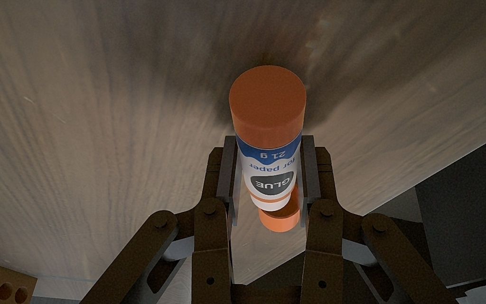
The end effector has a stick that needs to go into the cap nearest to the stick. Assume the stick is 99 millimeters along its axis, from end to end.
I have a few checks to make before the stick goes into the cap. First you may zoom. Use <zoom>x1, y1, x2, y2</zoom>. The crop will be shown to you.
<zoom>200, 80, 370, 250</zoom>
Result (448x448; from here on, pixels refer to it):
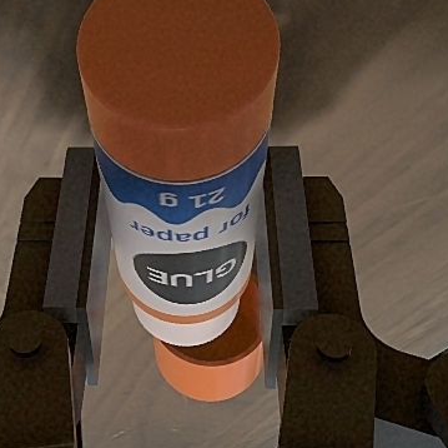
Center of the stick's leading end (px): (185, 294)
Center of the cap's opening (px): (210, 309)
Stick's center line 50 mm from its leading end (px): (182, 198)
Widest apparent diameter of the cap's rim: 109 px
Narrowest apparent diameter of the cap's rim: 98 px
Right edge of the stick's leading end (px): (239, 294)
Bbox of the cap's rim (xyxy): [156, 262, 263, 360]
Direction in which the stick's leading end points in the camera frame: [0.08, 0.45, 0.89]
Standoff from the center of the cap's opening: 4.2 mm
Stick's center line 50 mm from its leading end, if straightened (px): (182, 177)
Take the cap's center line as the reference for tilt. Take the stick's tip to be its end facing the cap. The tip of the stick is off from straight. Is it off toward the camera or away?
away
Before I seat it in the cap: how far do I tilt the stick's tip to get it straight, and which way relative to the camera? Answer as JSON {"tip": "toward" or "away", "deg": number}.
{"tip": "toward", "deg": 5}
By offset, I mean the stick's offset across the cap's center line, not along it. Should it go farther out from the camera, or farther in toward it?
Farther in toward the camera, 1.9 mm.
